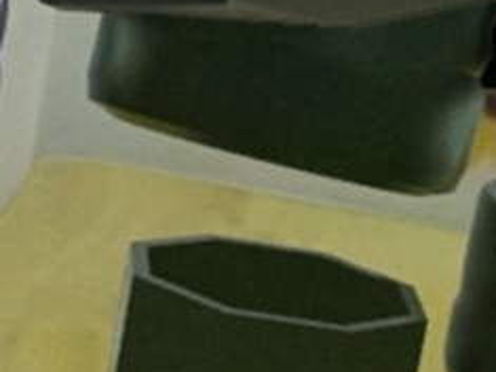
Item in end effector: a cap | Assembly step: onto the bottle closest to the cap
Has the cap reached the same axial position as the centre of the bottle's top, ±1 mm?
No
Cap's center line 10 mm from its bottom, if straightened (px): (290, 37)
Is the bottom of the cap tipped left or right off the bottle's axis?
Left
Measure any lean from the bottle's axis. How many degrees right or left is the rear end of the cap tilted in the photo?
4° right.
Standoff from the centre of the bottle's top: 0.0108 m
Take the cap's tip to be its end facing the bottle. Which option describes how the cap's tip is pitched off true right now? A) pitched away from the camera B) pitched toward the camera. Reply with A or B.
B
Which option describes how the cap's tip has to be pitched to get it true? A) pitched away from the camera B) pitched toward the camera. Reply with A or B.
A
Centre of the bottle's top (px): (276, 280)
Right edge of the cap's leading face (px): (452, 204)
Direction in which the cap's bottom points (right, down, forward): [-0.25, 0.97, 0.04]
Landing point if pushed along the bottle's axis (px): (245, 282)
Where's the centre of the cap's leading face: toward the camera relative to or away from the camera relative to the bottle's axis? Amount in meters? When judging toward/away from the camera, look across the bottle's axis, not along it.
Toward, 0.0025 m
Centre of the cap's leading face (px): (268, 156)
